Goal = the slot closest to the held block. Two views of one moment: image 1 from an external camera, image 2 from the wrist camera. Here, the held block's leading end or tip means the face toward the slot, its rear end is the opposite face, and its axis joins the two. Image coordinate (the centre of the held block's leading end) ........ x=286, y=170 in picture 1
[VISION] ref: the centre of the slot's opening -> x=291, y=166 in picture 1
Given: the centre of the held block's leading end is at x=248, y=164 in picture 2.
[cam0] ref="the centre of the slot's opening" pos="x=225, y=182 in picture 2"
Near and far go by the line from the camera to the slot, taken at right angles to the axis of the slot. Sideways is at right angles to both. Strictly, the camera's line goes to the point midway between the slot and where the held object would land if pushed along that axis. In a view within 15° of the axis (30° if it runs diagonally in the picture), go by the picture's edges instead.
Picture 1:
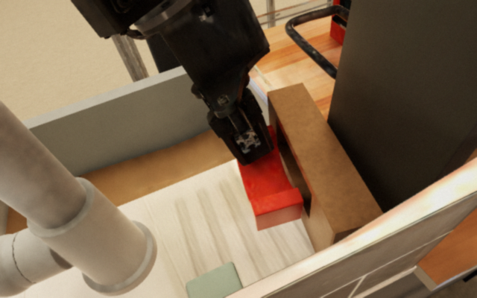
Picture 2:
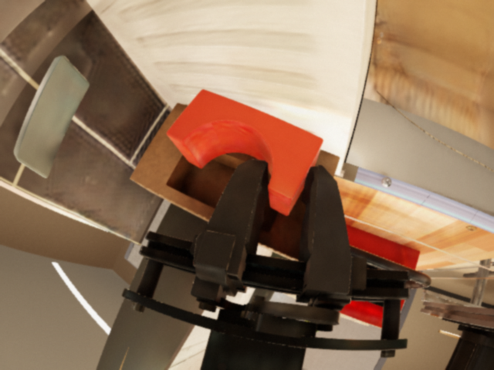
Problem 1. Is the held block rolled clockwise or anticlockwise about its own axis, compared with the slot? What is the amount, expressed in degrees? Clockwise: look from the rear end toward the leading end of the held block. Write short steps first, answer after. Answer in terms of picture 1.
Across its leading end, its midline runs from x=272, y=135 to x=302, y=210
Matched to the slot, that would run from x=272, y=138 to x=302, y=208
So it's rolled about 6° clockwise
So: 6 deg clockwise
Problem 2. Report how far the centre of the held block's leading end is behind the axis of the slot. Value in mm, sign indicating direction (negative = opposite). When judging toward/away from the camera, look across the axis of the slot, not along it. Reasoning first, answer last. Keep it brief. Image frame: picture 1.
Picture 1: leading end at x=286, y=170, slot at x=291, y=166
Picture 2: leading end at x=248, y=164, slot at x=225, y=182
Let g be the gap along the axis, d the offset away from picture 1's camera, and s the offset downward in picture 1
s ≈ 1.4 mm
In picture 1 it looks 4.4 mm out along the axis: 0.98 g + 0.2 d = 4.4
In picture 2 it looks 14.9 mm across the axis (right is positive): 1.0 d + 0.01 s = 14.9
Solving: g = 1.5 mm, d = 14.9 mm
So: 14.9
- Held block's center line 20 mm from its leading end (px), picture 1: x=257, y=178
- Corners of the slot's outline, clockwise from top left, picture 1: x=275, y=117, x=311, y=194, x=309, y=219, x=277, y=145
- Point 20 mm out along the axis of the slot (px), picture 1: x=261, y=174
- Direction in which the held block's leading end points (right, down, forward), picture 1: [0.96, -0.27, 0.05]
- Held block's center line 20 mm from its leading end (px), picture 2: x=243, y=145
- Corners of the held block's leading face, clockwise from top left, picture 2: x=216, y=122, x=314, y=168, x=287, y=217, x=187, y=161
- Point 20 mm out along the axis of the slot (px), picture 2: x=216, y=167
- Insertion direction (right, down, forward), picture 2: [0.12, 0.32, 0.94]
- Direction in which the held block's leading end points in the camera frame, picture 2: [0.12, 0.33, 0.94]
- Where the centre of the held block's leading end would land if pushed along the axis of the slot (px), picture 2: x=248, y=165
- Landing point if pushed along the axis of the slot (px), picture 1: x=288, y=169
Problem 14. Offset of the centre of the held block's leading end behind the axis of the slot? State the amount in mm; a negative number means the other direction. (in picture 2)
3.6
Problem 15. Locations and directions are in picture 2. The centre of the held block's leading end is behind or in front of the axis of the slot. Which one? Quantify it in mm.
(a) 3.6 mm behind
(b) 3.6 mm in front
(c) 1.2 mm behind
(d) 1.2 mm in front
a
